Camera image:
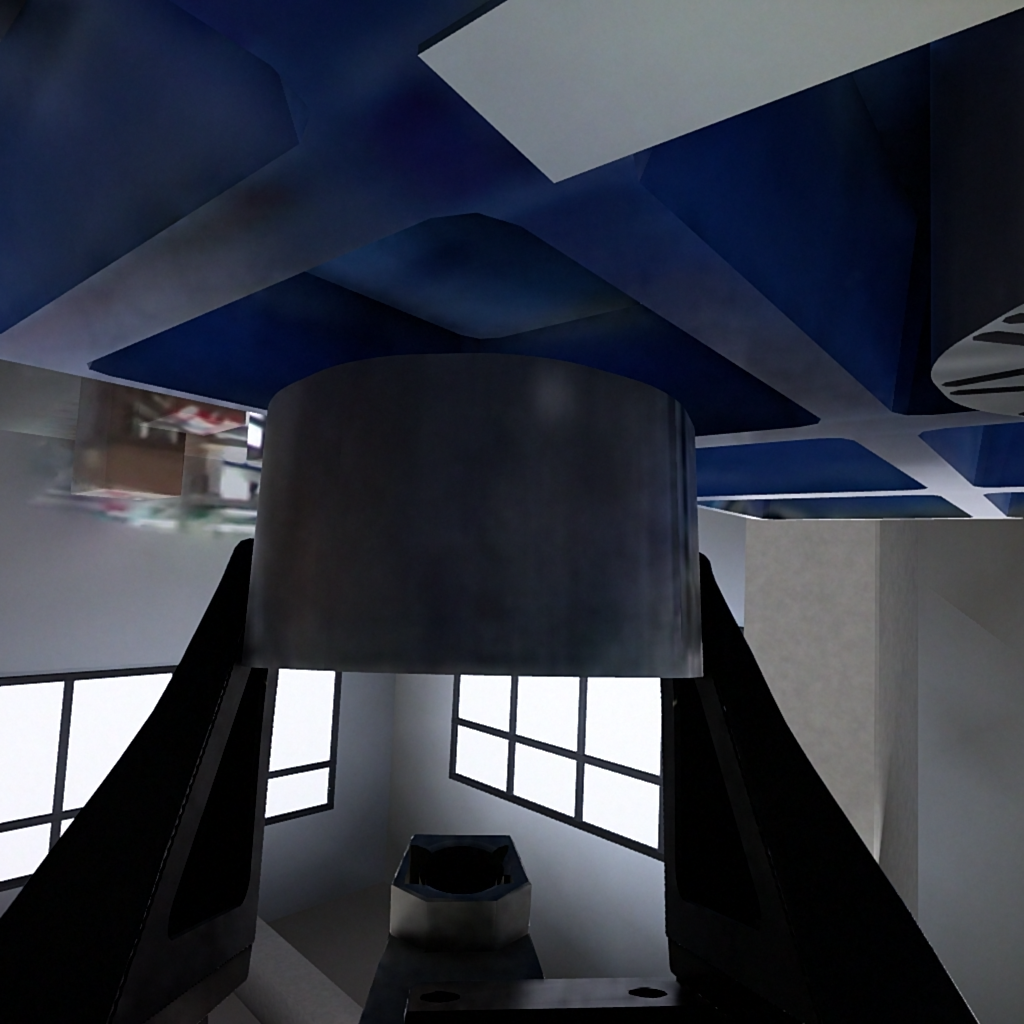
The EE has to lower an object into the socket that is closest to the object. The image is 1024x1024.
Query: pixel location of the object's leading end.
(483, 441)
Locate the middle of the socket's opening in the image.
(477, 398)
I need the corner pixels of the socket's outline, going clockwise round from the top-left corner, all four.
(72, 367), (478, 196), (831, 424), (477, 456)
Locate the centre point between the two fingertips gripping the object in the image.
(478, 554)
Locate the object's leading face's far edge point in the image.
(480, 490)
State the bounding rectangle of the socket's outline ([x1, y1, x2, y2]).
[72, 196, 831, 456]
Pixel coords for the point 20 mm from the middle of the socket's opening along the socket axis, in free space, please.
(472, 499)
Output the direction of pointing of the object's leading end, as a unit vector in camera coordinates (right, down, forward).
[0.02, -0.98, 0.21]
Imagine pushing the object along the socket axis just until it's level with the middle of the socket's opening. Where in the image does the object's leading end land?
(486, 388)
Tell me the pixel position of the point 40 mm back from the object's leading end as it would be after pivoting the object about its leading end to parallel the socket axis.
(472, 663)
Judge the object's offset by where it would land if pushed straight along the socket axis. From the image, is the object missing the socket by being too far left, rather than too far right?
No
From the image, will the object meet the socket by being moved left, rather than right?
Yes
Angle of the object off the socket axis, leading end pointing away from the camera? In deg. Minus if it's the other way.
8
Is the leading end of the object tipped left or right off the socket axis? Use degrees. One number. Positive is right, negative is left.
-1
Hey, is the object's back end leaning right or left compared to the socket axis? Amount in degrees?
Right, 1 degree
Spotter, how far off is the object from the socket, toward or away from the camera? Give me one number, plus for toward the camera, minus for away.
+8.1 mm
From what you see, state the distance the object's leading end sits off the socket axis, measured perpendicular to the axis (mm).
8.2 mm
